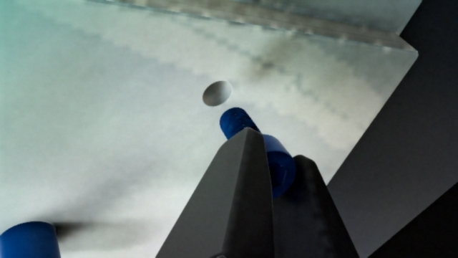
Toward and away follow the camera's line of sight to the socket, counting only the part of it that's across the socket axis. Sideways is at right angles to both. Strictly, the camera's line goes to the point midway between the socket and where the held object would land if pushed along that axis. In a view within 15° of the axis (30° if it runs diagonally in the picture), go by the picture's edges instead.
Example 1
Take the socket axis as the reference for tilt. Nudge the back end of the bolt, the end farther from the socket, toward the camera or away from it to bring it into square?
Away from it
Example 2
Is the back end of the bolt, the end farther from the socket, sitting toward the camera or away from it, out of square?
Toward the camera
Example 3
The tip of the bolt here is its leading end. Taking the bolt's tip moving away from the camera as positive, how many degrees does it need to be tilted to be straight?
-20°
